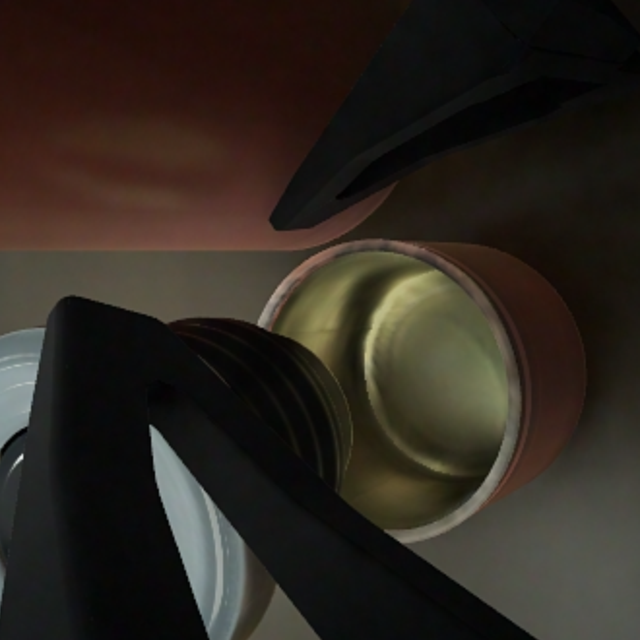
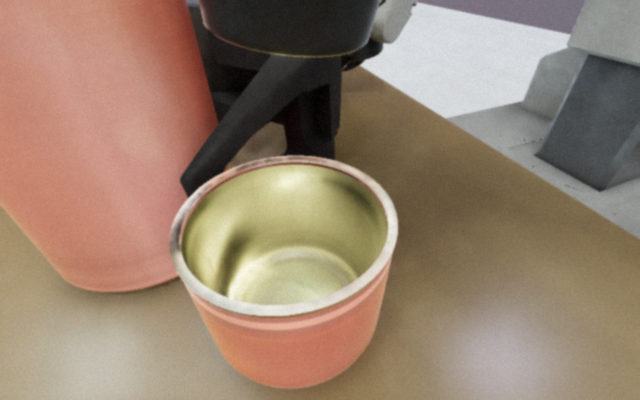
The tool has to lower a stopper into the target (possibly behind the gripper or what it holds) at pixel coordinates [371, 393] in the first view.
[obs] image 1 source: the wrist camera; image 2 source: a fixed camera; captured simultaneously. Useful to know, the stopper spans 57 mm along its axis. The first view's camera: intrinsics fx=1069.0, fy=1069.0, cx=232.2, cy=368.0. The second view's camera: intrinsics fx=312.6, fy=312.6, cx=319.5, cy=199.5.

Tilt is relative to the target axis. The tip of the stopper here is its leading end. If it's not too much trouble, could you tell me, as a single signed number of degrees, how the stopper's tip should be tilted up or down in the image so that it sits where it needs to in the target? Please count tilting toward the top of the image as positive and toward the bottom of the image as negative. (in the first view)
-7°
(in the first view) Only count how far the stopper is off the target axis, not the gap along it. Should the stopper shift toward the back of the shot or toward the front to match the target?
Toward the back
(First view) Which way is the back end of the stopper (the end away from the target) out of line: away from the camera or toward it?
Toward it
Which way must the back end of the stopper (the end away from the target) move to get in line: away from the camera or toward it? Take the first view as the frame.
Away from the camera
